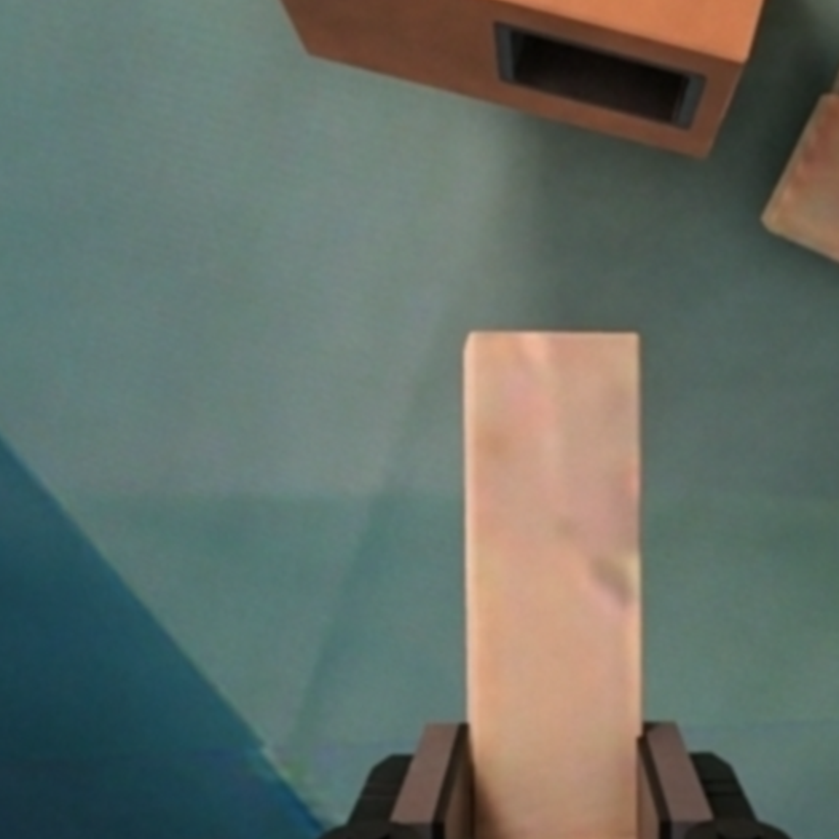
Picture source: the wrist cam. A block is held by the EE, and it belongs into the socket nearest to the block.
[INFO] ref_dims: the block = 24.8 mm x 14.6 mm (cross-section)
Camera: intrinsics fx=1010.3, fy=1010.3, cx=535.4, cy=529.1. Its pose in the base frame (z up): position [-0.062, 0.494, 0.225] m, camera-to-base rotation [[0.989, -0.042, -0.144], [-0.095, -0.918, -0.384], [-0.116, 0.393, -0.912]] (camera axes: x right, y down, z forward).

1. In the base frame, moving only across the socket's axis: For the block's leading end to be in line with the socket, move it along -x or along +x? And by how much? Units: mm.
2 mm -x
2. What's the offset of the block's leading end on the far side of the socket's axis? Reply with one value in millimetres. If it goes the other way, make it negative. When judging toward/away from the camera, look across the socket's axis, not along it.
3
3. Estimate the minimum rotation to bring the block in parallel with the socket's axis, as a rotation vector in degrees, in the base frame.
[-4, -6, -14]
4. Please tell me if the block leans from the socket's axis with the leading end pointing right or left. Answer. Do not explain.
left
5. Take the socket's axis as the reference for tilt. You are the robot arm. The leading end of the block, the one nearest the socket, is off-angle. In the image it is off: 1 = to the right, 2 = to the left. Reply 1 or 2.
2
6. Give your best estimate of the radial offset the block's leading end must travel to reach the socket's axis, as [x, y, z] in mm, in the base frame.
[-2.4, 2.4, 3.1]
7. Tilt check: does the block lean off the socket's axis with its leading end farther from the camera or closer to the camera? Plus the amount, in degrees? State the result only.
0.8 degrees closer
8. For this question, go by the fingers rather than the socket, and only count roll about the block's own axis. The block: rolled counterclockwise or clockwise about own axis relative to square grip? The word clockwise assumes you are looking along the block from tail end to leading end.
clockwise
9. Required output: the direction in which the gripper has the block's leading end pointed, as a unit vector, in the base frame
[0.04, 0.93, -0.38]
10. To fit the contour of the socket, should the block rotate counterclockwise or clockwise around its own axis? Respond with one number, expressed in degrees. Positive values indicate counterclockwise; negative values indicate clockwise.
7.8
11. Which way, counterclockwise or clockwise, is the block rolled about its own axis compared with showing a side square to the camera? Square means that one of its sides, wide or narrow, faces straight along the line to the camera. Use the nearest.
clockwise
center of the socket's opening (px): (597, 78)
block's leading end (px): (549, 340)
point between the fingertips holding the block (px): (552, 800)
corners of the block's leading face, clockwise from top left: (468, 330), (641, 332), (620, 348), (463, 347)
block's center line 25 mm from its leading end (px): (550, 507)
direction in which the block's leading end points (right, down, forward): [-0.01, -1.00, -0.02]
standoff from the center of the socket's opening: 38 mm
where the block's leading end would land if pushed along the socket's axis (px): (615, 94)
